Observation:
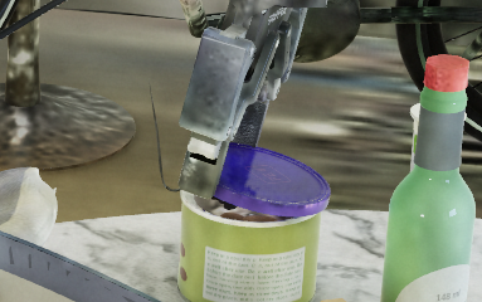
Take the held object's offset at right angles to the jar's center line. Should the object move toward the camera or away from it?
away
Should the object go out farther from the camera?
Yes
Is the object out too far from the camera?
No
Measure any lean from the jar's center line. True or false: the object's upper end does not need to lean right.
true
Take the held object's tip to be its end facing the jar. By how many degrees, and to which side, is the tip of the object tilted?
12° to the left
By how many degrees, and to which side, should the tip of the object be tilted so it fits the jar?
12° to the right
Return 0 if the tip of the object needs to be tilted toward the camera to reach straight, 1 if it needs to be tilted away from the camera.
1
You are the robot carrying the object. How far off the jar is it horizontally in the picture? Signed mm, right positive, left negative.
+2 mm
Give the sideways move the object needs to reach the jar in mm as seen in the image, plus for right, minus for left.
-2 mm
